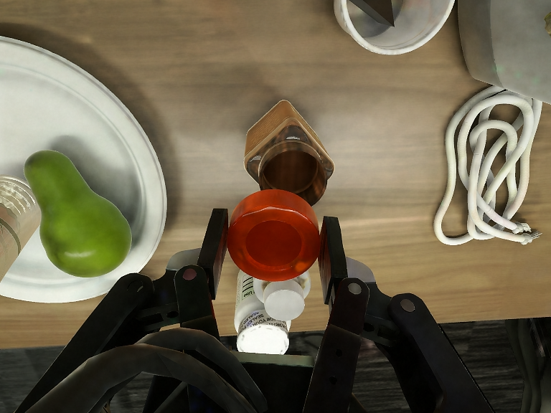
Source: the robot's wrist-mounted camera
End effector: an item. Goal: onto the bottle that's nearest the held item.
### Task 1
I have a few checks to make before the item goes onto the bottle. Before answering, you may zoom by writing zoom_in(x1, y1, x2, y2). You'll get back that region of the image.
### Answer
zoom_in(200, 130, 380, 310)
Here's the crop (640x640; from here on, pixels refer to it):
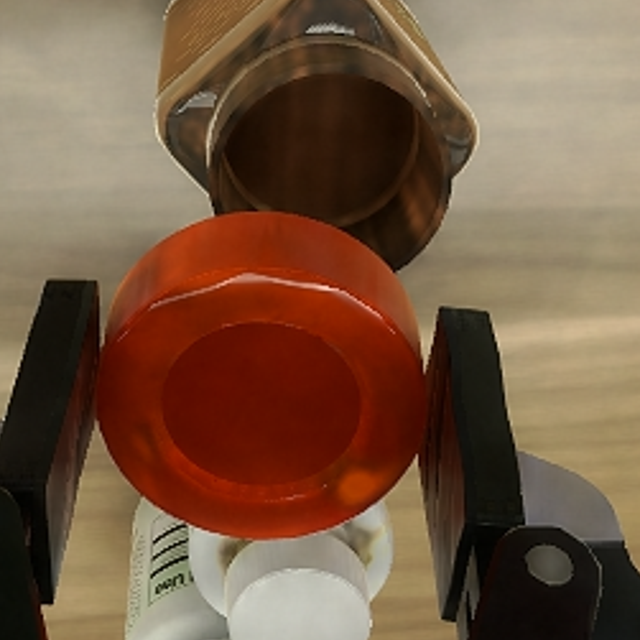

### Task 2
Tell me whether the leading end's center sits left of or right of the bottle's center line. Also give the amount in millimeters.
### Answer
Left, 13.7 mm

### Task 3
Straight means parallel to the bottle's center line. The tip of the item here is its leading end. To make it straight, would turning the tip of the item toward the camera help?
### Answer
No

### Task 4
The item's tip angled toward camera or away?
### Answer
toward

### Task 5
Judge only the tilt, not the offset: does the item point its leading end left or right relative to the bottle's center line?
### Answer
Right

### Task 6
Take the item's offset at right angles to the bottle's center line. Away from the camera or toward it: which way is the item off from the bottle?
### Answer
away

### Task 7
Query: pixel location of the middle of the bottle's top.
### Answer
(331, 182)

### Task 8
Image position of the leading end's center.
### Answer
(262, 352)

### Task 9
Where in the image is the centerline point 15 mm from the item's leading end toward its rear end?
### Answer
(261, 414)

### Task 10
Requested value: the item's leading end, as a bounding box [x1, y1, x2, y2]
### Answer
[105, 210, 419, 477]

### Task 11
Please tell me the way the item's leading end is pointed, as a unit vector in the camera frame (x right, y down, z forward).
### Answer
[0.01, -0.48, 0.87]

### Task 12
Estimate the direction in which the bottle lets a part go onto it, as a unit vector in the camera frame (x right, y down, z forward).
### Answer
[-0.04, -0.43, 0.90]

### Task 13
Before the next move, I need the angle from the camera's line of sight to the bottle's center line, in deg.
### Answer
22.1 degrees

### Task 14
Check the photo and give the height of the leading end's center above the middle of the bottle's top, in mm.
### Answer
23.0 mm

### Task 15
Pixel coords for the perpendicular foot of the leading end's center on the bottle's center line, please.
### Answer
(346, 245)

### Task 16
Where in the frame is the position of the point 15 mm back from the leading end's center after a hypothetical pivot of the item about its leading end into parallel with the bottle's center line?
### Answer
(267, 408)

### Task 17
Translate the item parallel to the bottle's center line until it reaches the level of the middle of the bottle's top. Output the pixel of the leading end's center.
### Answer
(256, 280)
